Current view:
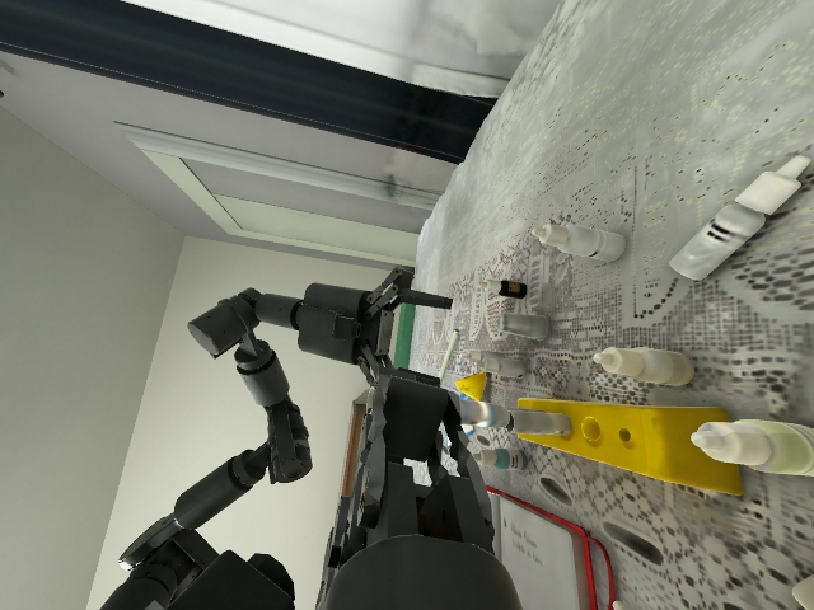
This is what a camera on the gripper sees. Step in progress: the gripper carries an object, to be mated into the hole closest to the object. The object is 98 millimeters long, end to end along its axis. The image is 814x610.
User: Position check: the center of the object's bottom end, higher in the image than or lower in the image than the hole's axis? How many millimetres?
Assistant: 2.8 mm higher

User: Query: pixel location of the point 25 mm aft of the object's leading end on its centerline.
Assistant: x=474, y=413

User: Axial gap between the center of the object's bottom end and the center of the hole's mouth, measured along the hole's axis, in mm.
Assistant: 66.2 mm

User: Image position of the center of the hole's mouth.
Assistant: x=590, y=428

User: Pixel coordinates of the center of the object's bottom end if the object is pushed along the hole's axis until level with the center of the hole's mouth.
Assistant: x=586, y=424

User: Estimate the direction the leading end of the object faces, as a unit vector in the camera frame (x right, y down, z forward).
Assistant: [0.93, 0.21, 0.31]

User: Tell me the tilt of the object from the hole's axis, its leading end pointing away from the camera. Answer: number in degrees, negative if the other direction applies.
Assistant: 8.9

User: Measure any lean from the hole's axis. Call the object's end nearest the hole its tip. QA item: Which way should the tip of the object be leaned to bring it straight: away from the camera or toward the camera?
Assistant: The tip should be leaned 8.9° toward the camera.

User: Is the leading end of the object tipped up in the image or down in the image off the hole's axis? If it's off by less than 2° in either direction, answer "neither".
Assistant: neither

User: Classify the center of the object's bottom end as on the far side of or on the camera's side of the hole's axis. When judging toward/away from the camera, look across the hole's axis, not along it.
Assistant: far side

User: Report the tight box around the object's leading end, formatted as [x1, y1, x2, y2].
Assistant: [499, 407, 511, 426]

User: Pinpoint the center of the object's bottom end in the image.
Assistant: x=505, y=416

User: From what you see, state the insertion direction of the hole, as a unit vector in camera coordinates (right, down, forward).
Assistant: [0.97, 0.15, 0.17]

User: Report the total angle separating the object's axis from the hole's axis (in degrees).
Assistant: 8.9
